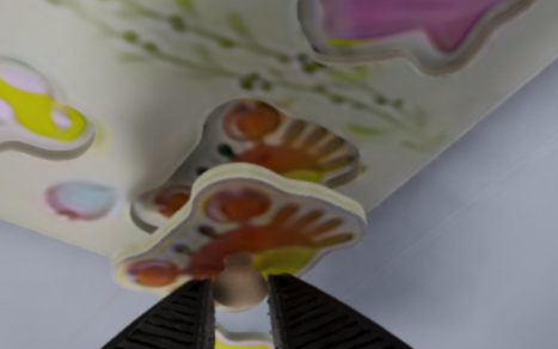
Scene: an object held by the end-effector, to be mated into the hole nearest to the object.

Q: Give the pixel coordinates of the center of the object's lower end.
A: (232, 242)

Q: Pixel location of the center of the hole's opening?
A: (241, 191)

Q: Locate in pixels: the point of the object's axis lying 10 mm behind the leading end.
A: (234, 278)

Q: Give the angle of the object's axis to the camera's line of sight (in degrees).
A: 59°

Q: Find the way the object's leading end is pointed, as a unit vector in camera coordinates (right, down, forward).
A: [-0.05, -0.85, 0.52]

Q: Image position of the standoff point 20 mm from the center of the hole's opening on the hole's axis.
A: (244, 250)

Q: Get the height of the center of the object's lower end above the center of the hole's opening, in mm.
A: 23.0 mm

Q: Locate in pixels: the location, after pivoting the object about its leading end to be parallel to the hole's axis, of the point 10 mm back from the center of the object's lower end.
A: (233, 275)

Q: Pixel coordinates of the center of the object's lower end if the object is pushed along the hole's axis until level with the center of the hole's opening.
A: (229, 172)

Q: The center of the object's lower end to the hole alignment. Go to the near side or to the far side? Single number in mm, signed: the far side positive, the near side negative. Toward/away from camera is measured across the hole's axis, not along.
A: 7.3

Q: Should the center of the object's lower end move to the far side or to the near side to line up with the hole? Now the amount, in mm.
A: Far side, 7.3 mm

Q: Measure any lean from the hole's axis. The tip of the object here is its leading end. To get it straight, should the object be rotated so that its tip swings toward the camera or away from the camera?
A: Away from the camera

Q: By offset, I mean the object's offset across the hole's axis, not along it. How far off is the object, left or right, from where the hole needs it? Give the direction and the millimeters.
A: 2.9 mm left
